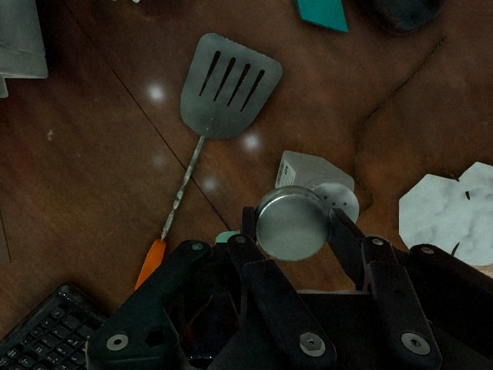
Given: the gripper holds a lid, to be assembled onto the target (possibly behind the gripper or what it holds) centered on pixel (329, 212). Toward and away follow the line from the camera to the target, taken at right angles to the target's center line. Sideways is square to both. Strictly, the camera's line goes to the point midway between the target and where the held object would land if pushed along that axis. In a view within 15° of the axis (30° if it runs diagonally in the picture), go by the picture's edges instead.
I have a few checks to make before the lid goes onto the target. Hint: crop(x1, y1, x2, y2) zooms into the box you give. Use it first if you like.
crop(190, 100, 460, 370)
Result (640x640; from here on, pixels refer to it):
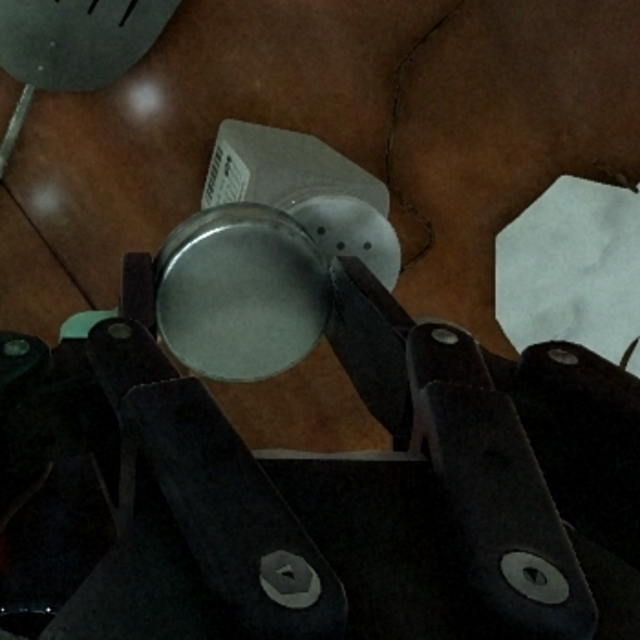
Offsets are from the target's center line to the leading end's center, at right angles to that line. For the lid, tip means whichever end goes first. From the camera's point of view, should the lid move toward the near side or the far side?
Toward the far side.
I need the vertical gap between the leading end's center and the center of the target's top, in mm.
14.6 mm
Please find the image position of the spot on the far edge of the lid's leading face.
[276, 352]
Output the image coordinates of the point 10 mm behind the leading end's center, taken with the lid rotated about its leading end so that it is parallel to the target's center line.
[243, 302]
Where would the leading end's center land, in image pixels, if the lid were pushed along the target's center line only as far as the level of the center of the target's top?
[228, 263]
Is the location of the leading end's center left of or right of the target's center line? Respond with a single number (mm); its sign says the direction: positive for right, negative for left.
-23.5
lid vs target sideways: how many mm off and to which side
23.5 mm, left
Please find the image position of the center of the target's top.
[330, 267]
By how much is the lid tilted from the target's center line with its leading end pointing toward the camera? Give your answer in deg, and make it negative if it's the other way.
1
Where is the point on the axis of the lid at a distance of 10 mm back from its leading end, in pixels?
[243, 303]
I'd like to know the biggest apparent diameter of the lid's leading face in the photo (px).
178 px
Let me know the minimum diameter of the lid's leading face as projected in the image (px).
160 px
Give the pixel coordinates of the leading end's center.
[236, 285]
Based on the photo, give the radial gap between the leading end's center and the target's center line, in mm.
28.1 mm
